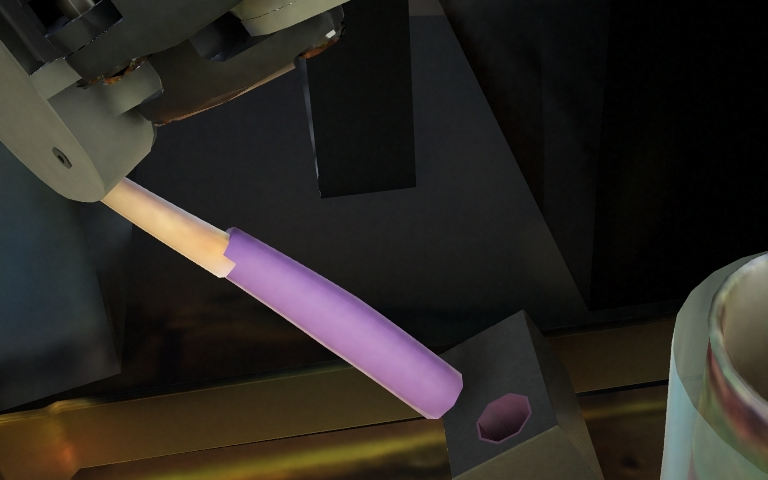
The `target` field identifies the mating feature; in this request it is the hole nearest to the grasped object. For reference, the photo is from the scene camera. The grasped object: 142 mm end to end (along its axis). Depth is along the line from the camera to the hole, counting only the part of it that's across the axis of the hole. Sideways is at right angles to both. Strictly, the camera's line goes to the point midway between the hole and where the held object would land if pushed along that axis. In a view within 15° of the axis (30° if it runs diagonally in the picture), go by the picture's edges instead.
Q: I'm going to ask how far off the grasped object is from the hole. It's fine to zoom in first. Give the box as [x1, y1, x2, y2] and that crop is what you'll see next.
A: [290, 200, 570, 480]
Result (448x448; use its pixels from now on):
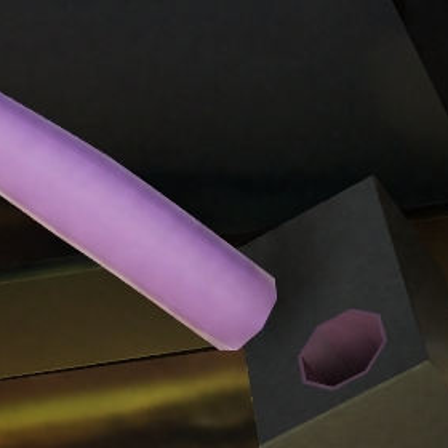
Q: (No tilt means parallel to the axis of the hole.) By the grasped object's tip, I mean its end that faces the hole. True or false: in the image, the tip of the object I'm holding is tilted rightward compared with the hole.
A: True
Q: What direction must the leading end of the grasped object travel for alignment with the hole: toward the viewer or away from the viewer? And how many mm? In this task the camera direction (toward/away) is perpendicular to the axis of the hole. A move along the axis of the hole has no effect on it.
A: toward, 4.6 mm
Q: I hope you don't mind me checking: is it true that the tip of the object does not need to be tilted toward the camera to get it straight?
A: Yes
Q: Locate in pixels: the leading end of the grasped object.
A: (247, 314)
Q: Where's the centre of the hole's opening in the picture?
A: (341, 348)
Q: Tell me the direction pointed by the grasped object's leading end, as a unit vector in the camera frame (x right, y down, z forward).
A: [0.74, 0.58, 0.32]
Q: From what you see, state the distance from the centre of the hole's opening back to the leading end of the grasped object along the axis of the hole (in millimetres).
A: 12.1 mm
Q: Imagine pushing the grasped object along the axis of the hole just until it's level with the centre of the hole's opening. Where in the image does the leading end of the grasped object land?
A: (289, 365)
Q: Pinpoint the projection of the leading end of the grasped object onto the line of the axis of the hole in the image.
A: (299, 296)
